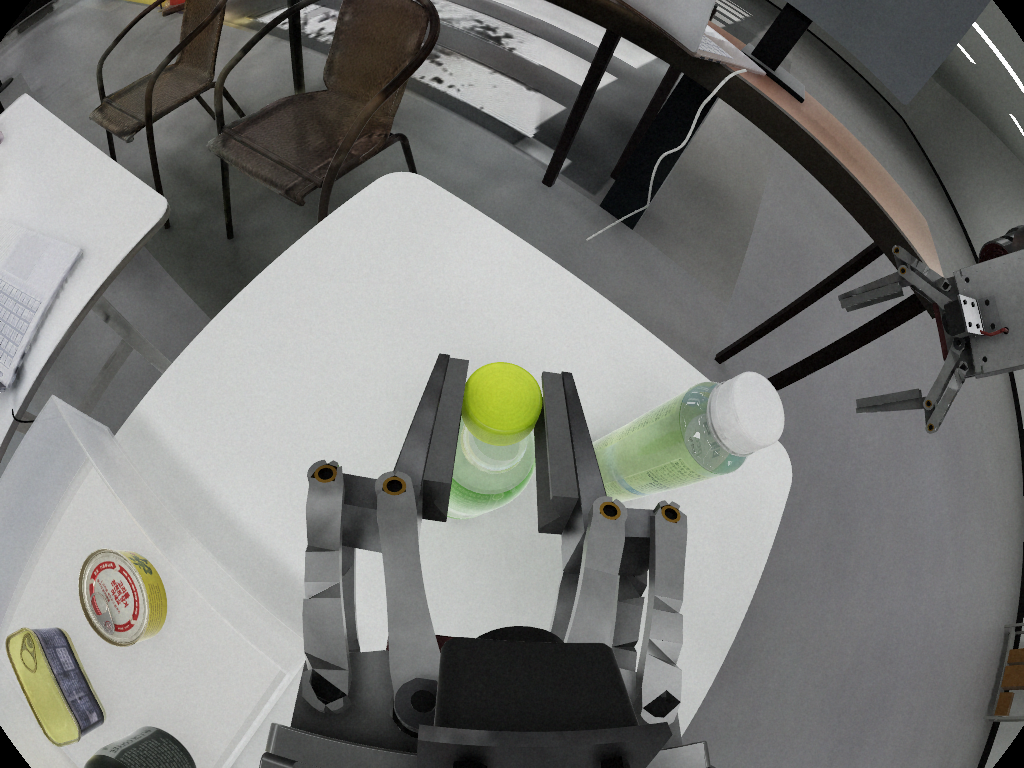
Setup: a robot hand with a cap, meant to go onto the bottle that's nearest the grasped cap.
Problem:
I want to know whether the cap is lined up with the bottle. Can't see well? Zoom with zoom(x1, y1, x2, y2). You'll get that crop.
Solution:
zoom(390, 360, 540, 510)
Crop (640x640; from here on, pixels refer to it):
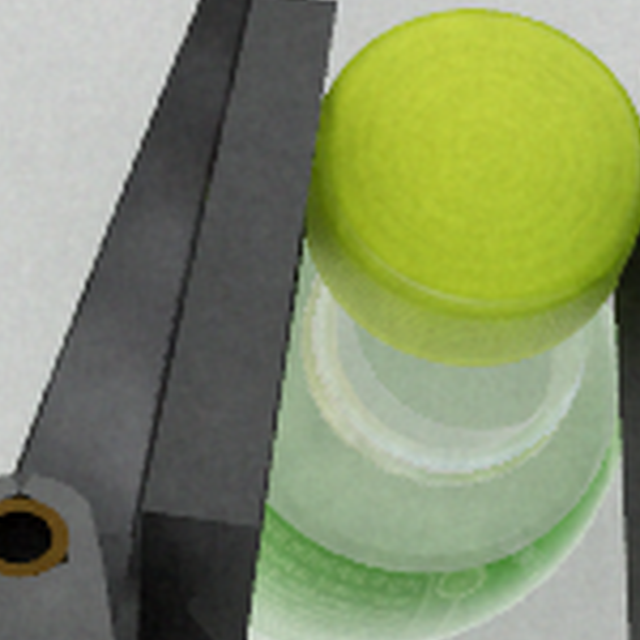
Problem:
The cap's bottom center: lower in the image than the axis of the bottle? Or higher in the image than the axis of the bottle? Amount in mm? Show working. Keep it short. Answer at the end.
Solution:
Bottom at [467, 211], bottle at [475, 307]
Gap along the axis ≈ 21.1 mm
Pushed straight on, it lands at [424, 271]
Its miss has a component of 32.8 px up in the image
Scale that way ≈ 9.36 px/mm
Offset = 32.8 / 9.36 = 3.5 mm
Final answer: 3.5 mm higher
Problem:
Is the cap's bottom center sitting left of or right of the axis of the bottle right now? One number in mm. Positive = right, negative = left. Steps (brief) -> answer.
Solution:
Bottom at [467, 211], bottle at [475, 307]
Gap along the axis ≈ 21.1 mm
Pushed straight on, it lands at [424, 271]
Its miss has a component of 51.6 px left
Scale that way ≈ 9.53 px/mm
Offset = 51.6 / 9.53 = 5.4 mm
Final answer: -5.4
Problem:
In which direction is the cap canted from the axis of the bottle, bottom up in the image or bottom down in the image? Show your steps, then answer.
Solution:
Bottom at [467, 211]
10 mm back along its center line: [480, 165]
If it were straight, that would be at [492, 177]
The difference has a component of 11.1 px up in the image
At about 10.86 px/mm, that's 11.1 / 10.86 = 1.0 mm
Its rear end leans asin(1.0 / 10) = 6° that way, so its bottom points down in the image
Final answer: Down
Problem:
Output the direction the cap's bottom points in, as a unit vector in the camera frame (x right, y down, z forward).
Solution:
[-0.14, 0.45, 0.88]
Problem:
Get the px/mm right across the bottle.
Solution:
9.5
